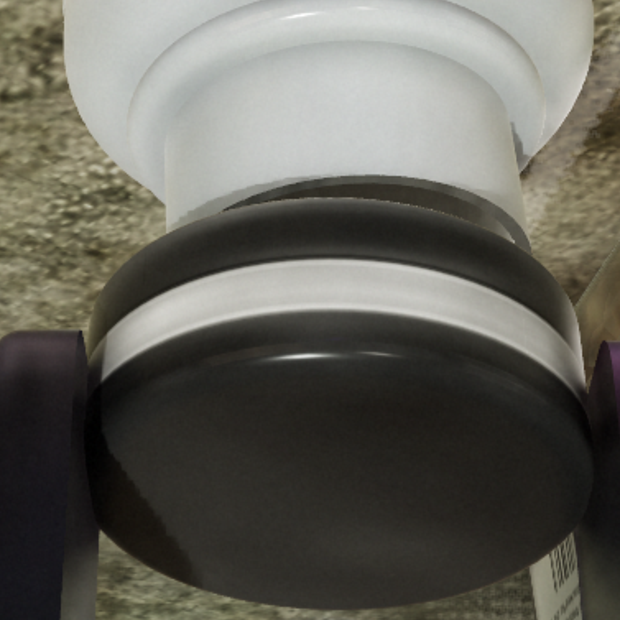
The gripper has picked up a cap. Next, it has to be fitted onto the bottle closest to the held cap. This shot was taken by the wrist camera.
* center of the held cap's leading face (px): [332, 340]
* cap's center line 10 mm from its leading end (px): [332, 450]
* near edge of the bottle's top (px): [340, 175]
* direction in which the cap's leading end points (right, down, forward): [0.03, -0.71, 0.70]
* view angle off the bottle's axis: 59 degrees
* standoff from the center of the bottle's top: 8 mm
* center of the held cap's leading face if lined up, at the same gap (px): [356, 362]
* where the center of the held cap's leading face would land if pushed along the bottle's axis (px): [325, 255]

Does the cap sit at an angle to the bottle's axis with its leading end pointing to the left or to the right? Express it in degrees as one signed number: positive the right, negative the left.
4

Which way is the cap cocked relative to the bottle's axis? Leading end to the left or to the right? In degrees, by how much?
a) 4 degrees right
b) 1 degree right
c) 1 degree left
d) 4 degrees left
a

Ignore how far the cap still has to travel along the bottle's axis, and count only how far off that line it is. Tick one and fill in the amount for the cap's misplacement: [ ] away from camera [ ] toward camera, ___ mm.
Toward camera, 4 mm

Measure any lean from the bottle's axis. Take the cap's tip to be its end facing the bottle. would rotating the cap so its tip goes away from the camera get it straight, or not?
no

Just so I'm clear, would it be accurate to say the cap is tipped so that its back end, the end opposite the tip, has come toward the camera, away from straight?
Yes
